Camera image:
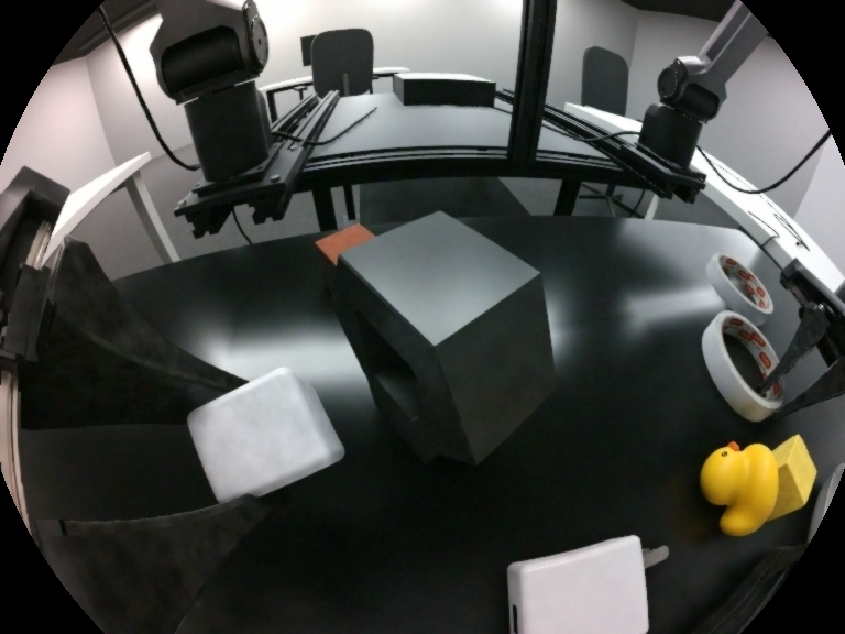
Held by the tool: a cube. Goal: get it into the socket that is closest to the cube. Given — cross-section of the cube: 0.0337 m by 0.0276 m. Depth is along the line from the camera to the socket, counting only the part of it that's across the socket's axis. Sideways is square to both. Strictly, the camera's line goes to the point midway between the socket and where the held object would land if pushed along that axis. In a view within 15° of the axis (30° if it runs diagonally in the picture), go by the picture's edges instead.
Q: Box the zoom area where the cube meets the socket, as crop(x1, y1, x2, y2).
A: crop(130, 210, 450, 530)
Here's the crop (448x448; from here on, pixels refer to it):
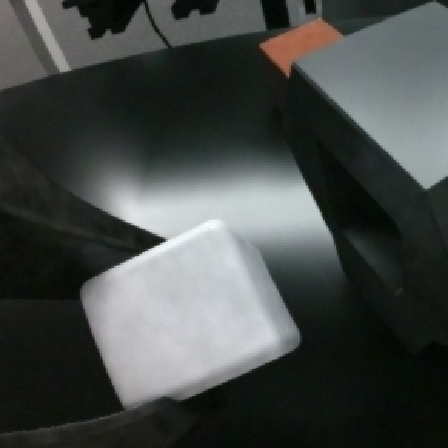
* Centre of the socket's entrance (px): (361, 226)
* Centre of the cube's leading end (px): (268, 287)
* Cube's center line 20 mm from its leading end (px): (187, 326)
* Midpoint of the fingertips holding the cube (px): (169, 343)
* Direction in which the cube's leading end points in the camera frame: [0.86, -0.42, 0.30]
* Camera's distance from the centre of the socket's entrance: 9.5 cm
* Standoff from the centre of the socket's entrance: 2.4 cm
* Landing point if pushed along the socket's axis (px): (362, 227)
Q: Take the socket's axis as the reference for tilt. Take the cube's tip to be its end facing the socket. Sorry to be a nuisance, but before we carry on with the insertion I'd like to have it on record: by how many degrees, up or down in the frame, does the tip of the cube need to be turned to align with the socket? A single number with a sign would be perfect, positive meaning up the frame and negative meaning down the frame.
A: +5.9°
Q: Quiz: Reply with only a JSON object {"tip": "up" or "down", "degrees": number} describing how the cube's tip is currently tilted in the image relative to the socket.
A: {"tip": "down", "degrees": 5.9}
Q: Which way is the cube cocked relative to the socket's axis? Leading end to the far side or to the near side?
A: Near side
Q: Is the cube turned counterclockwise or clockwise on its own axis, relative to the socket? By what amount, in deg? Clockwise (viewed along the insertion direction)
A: Clockwise, 19.6°
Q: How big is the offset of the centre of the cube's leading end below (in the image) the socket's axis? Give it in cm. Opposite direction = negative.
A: 0.0
